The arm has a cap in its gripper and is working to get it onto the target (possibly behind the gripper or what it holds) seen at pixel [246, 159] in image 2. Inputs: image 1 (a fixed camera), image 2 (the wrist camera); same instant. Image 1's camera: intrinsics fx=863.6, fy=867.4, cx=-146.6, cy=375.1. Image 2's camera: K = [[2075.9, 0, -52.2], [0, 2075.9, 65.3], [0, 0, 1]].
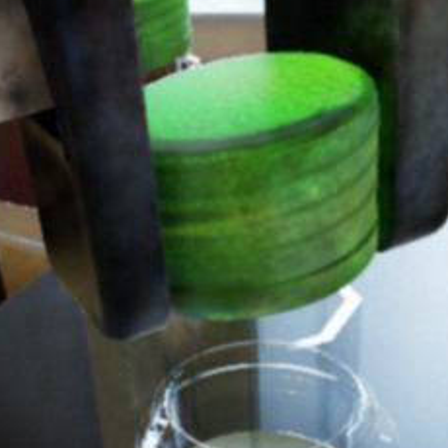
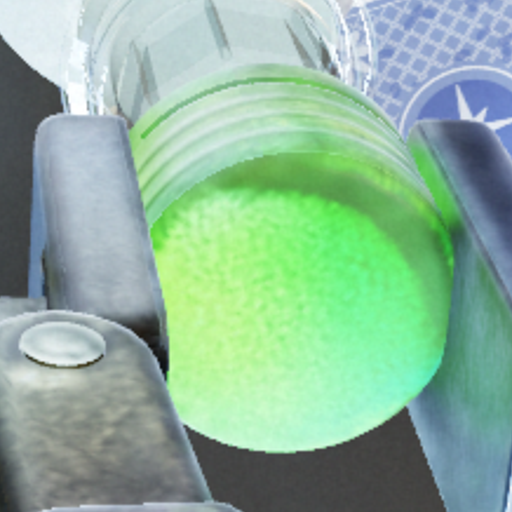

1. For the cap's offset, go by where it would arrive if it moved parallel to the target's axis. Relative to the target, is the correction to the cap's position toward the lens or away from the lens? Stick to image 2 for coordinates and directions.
Toward the lens
